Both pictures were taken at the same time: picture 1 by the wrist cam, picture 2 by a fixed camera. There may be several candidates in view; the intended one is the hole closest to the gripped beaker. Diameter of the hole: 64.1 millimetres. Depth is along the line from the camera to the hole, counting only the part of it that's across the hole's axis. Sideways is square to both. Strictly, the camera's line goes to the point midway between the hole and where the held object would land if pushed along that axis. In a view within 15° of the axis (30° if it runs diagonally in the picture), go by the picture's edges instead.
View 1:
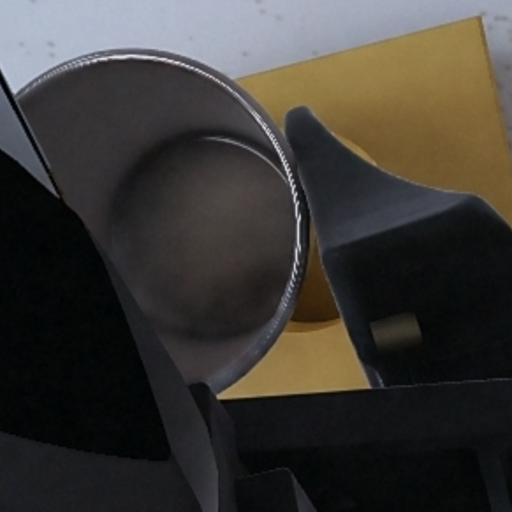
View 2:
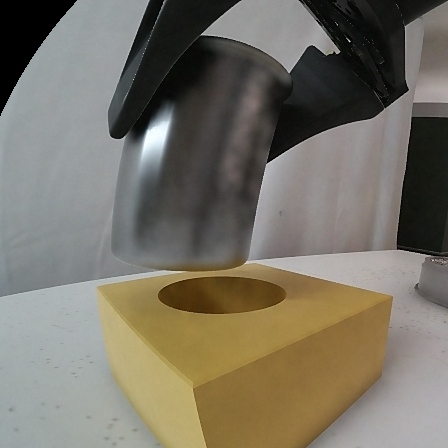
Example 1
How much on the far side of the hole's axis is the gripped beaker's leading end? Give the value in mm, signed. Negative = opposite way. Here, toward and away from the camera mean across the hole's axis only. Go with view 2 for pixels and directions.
-9
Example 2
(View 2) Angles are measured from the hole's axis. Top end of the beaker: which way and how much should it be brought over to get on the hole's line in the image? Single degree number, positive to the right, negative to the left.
-4°
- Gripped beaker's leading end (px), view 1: [209, 234]
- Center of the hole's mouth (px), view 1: [293, 229]
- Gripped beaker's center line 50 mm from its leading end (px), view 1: [165, 234]
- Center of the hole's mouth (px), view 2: [222, 291]
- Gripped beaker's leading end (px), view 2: [179, 257]
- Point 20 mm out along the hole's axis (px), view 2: [222, 249]
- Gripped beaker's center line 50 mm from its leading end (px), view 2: [198, 139]
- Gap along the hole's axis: 18 mm
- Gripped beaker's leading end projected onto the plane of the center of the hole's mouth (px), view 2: [180, 298]
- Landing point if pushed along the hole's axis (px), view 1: [224, 236]
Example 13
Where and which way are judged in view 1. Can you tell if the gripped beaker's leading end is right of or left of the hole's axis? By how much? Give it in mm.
Left, 22 mm
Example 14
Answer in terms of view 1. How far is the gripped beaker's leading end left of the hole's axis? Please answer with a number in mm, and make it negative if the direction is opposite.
22
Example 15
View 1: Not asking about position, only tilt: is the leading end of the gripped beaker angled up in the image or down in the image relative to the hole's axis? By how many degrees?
Up, 1°
